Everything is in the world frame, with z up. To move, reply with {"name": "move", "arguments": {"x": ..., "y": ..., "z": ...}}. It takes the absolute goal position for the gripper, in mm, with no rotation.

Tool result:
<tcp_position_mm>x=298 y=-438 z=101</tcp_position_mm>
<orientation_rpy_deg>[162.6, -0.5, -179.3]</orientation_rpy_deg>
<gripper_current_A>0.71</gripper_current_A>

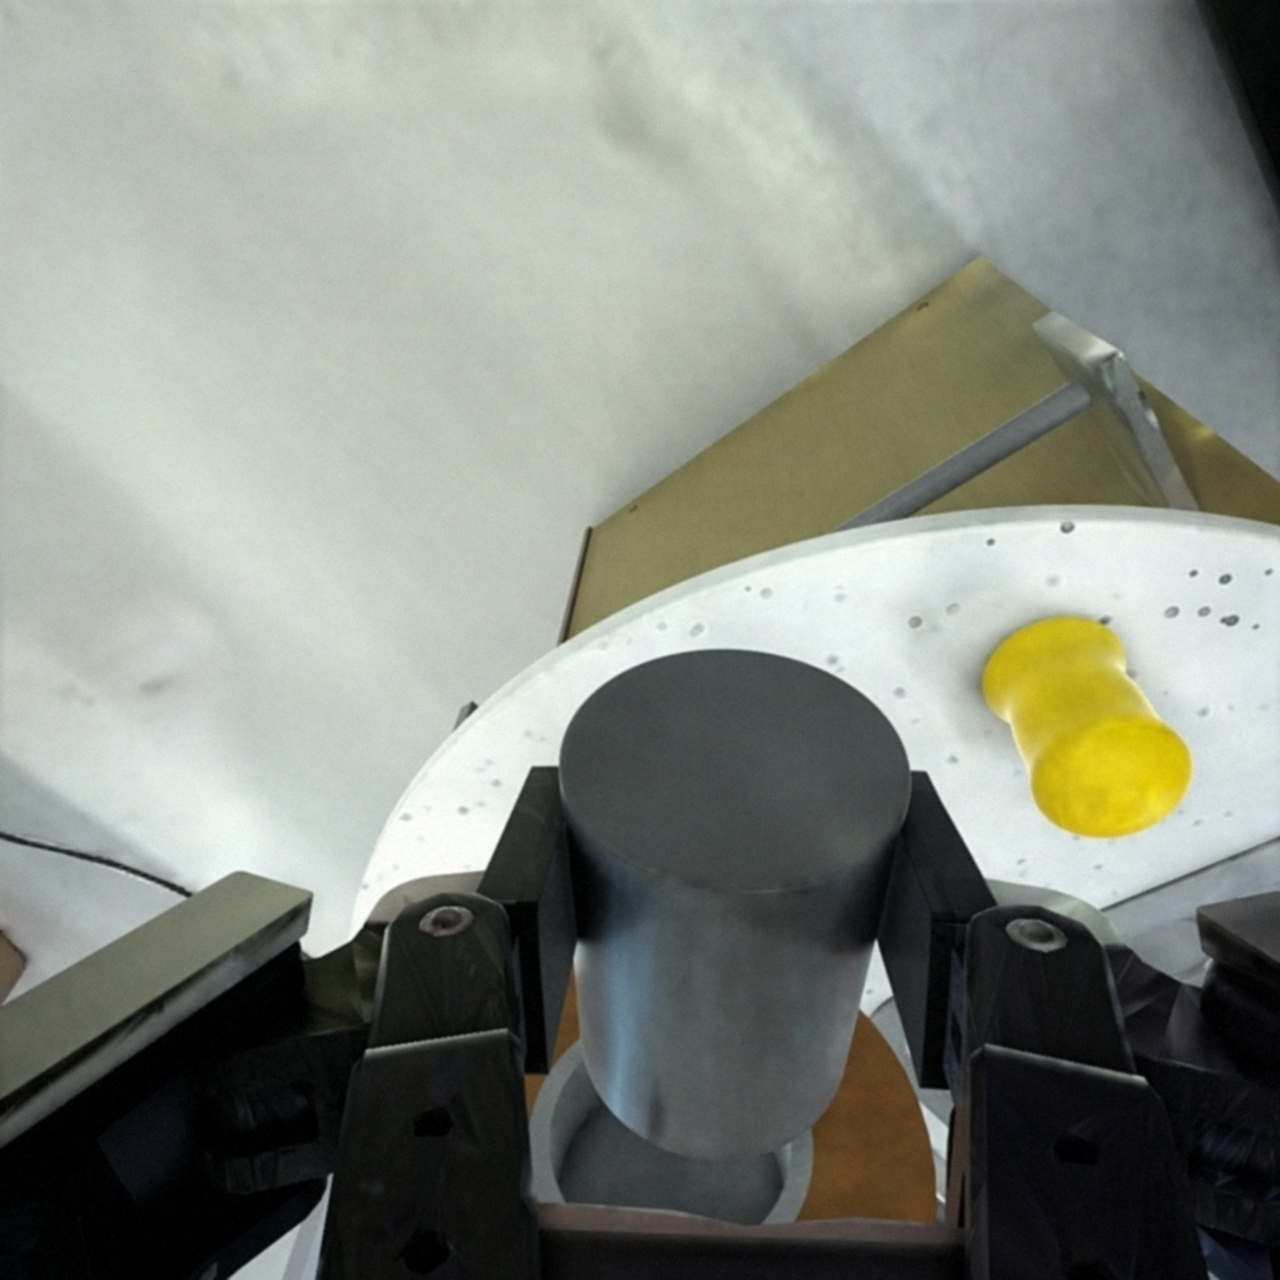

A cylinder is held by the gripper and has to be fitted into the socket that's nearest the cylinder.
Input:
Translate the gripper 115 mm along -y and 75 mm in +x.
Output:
{"name": "move", "arguments": {"x": 373, "y": -553, "z": 101}}
